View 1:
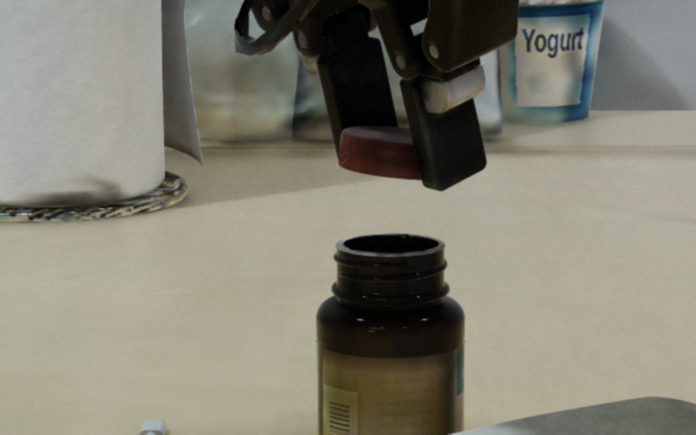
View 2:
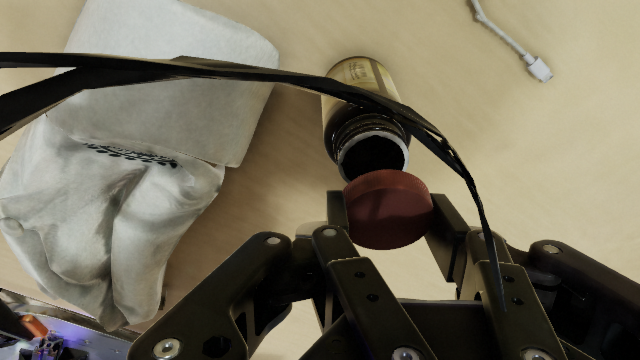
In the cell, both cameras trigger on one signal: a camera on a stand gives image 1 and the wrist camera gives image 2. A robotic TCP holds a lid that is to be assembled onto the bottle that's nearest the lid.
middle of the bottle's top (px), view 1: (390, 243)
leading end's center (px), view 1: (402, 169)
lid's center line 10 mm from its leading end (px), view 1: (404, 138)
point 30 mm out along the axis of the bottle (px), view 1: (390, 150)
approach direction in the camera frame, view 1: [0.00, 0.98, 0.19]
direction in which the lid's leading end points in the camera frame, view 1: [-0.08, 0.98, 0.16]
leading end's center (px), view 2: (383, 203)
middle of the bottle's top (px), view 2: (373, 163)
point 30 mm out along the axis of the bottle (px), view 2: (382, 203)
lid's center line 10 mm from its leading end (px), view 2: (386, 220)
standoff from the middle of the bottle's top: 23.0 mm
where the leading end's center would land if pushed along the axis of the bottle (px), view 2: (376, 173)
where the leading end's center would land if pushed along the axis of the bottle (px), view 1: (402, 240)
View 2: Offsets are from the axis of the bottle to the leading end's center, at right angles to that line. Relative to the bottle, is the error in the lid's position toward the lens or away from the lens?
Away from the lens
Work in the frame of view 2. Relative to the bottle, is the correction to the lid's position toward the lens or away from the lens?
Toward the lens
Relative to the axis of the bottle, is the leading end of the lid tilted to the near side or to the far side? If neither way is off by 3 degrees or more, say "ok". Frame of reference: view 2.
near side
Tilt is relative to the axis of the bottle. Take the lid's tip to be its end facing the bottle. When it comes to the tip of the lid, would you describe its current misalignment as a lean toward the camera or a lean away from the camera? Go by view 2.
Toward
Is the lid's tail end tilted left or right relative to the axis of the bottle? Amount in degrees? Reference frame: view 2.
left, 3 degrees
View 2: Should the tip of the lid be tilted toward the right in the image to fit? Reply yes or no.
no
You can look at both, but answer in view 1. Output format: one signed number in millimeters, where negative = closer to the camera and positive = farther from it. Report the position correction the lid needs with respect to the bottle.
-5.6
